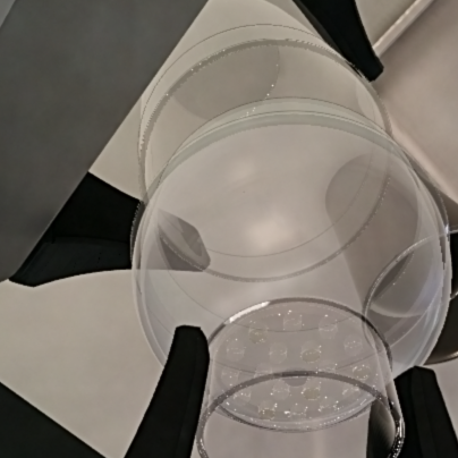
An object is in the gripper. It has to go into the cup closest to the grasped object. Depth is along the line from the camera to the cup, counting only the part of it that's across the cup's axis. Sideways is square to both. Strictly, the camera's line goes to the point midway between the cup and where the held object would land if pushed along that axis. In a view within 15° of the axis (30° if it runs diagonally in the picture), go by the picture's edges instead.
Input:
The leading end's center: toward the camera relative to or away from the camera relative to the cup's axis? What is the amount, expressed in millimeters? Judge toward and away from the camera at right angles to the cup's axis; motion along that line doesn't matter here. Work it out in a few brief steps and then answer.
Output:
Leading end at [287, 231], cup at [270, 177]
Gap along the axis ≈ 25.3 mm
Pushed straight in, it lands at [271, 194]
Its miss has a component of 15.9 px away from the camera
Scale that way ≈ 2.65 px/mm
Offset = 15.9 / 2.65 = 6.0 mm
=> 6.0 mm away

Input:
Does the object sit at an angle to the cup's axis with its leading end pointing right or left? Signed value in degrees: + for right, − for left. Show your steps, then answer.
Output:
Leading end at [287, 231]
50 mm back along its center line: [293, 347]
If it were straight, that would be at [333, 342]
The difference has a component of 37.7 px left
At about 4.37 px/mm, that's 37.7 / 4.37 = 8.6 mm
Its back end leans asin(8.6 / 50) = 10° that way, so its leading end points right
=> 10

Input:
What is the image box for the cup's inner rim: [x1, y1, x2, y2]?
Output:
[145, 46, 387, 277]

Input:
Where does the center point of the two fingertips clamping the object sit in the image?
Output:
[299, 370]

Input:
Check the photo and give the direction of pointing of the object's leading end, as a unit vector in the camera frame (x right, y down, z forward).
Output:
[0.00, -0.61, 0.79]

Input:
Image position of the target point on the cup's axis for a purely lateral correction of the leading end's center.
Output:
[286, 214]

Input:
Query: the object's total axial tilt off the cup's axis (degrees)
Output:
10
